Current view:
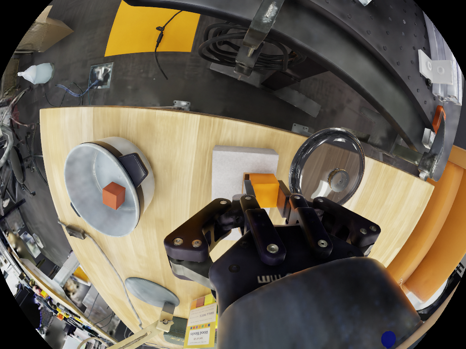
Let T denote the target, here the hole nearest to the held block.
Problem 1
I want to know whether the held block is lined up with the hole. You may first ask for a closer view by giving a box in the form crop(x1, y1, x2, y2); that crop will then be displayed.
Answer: crop(200, 140, 300, 240)
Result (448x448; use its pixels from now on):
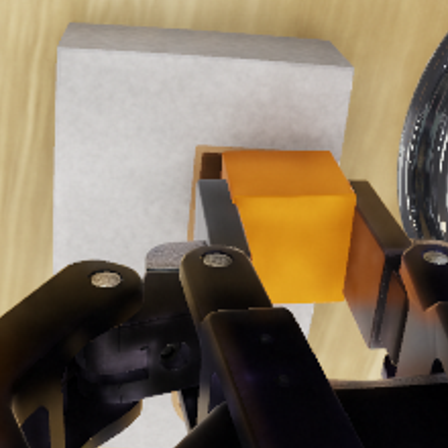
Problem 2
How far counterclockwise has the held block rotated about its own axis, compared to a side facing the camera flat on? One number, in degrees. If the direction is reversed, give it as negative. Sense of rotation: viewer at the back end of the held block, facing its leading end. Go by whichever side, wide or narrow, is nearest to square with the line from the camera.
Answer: -21
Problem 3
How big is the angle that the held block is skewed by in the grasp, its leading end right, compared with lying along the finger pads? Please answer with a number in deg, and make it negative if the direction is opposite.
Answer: 1
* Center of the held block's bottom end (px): [274, 200]
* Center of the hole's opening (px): [252, 208]
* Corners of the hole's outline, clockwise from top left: [202, 151], [315, 158], [299, 259], [192, 254]
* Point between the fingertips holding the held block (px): [281, 219]
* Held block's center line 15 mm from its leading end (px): [283, 229]
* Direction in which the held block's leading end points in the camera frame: [0.00, -0.37, 0.93]
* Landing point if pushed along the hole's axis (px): [273, 198]
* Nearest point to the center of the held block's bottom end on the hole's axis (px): [253, 210]
